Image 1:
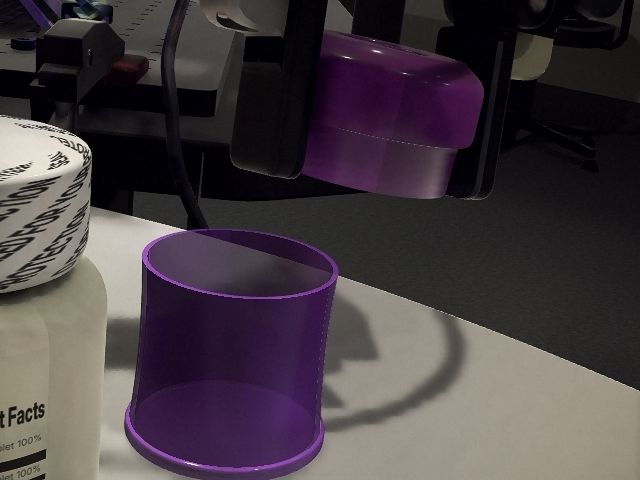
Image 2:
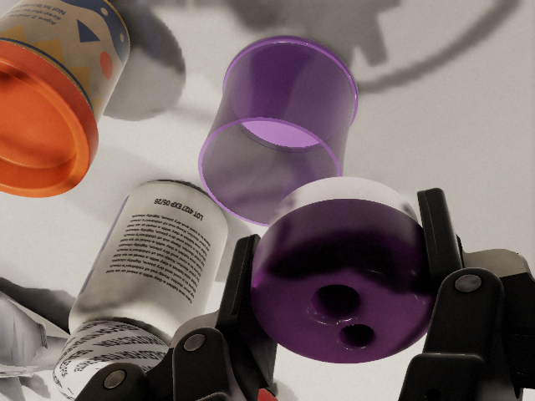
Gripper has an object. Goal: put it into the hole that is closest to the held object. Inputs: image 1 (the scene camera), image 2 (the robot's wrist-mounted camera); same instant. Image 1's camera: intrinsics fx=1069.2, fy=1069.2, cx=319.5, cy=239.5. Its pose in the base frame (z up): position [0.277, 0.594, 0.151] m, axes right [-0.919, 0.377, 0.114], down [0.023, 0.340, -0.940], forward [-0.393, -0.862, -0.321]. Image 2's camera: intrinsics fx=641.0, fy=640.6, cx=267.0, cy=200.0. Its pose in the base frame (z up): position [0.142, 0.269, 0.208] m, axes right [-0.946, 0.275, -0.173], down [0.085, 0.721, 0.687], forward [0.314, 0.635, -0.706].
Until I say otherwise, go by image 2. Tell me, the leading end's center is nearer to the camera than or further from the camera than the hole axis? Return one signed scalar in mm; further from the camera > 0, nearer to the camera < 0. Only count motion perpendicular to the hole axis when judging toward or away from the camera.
-4
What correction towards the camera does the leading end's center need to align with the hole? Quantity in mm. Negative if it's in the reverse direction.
-4
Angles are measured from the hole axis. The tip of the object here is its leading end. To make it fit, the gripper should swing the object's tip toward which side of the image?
Right
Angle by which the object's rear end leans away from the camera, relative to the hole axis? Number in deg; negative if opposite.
-5
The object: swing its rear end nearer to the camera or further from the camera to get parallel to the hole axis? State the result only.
Further
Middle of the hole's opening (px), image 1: [241, 261]
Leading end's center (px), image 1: [356, 172]
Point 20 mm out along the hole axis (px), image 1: [249, 174]
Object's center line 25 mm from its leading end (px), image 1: [382, 60]
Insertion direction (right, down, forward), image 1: [-0.11, 0.94, 0.32]
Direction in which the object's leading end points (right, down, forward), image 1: [-0.22, 0.95, 0.23]
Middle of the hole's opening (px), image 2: [269, 176]
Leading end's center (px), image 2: [342, 235]
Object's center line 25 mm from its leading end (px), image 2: [345, 308]
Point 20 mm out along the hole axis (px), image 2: [256, 224]
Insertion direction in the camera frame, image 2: [0.17, -0.69, 0.71]
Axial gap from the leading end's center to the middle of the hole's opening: 22 mm
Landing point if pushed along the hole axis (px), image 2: [349, 180]
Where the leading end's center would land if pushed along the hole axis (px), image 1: [344, 265]
